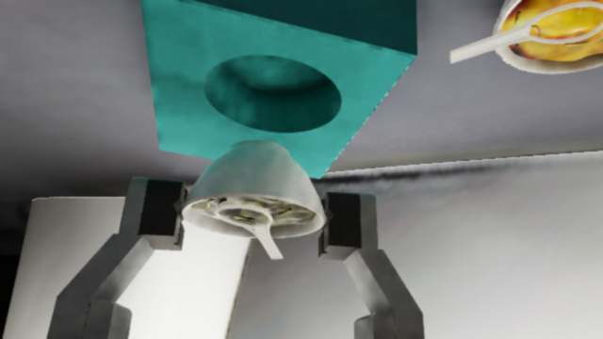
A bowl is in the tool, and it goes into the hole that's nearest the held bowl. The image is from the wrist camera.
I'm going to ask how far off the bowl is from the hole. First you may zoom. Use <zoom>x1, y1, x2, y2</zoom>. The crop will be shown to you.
<zoom>140, 40, 400, 300</zoom>
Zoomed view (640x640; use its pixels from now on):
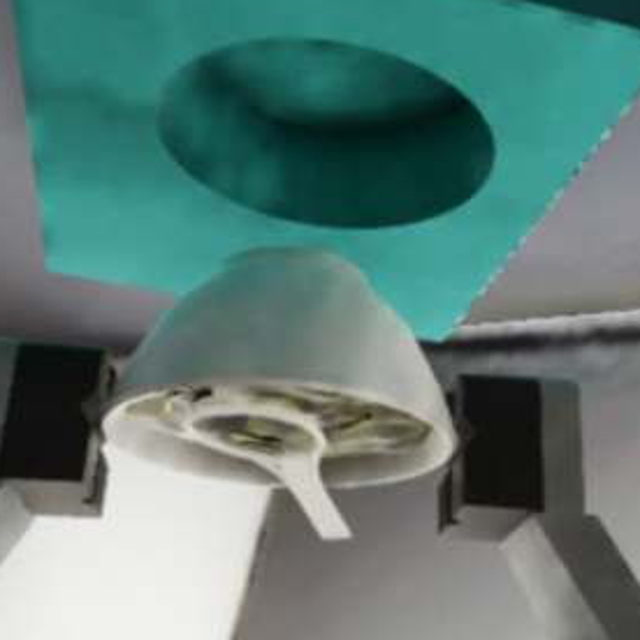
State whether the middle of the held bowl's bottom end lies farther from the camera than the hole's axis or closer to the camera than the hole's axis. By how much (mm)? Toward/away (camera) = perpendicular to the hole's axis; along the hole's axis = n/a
Farther, 10.4 mm
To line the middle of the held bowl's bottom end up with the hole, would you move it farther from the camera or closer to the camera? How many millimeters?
Closer, 10.4 mm
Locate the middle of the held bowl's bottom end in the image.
[292, 280]
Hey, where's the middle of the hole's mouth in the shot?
[325, 146]
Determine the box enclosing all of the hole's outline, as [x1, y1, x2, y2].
[155, 38, 494, 229]
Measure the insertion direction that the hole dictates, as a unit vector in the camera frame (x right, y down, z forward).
[0.09, -0.91, 0.40]
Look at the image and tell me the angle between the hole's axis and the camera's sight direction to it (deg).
58 degrees
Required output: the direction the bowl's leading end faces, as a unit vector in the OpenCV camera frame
[0.03, -0.92, 0.40]
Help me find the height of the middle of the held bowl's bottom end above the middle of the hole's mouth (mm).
14.2 mm
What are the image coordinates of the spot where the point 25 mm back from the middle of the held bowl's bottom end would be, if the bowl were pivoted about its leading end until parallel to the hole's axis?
[265, 468]
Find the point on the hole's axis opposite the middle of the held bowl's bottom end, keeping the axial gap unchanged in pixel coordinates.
[311, 246]
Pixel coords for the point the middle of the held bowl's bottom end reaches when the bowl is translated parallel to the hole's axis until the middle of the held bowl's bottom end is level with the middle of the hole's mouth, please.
[306, 186]
